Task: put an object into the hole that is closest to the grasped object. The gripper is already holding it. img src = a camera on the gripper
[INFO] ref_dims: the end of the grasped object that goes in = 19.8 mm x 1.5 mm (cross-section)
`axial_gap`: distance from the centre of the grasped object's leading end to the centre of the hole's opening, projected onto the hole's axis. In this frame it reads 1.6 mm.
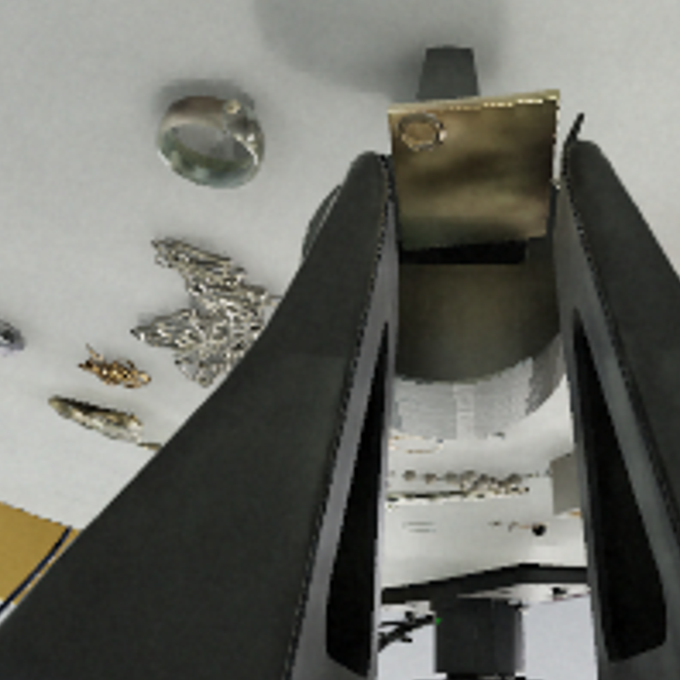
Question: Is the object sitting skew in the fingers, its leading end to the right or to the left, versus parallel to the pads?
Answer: Right

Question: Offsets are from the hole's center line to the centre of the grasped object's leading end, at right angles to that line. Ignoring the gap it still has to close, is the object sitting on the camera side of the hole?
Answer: No

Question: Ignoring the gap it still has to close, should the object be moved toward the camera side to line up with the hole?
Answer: Yes

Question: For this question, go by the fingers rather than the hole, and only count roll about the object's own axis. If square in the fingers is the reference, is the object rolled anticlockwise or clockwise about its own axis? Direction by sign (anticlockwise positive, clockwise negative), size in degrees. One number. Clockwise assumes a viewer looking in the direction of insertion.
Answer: +6

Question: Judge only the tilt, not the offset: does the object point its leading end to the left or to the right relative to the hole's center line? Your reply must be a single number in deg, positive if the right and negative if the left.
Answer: +3

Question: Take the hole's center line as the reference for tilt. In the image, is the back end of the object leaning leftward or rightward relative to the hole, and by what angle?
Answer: Leftward, 3°

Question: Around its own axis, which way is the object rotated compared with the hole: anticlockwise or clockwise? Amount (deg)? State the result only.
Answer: Anticlockwise, 6°

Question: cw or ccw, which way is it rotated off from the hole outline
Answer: ccw

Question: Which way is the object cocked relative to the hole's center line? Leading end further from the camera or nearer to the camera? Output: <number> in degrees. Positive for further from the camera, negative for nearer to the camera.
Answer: +1
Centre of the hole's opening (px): [445, 253]
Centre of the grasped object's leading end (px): [475, 241]
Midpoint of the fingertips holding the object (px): [475, 177]
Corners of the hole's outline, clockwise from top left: [364, 240], [526, 241], [528, 263], [362, 262]
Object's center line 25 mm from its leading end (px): [464, 128]
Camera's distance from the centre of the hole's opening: 11.7 cm
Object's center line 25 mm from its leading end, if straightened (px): [476, 125]
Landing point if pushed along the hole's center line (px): [475, 247]
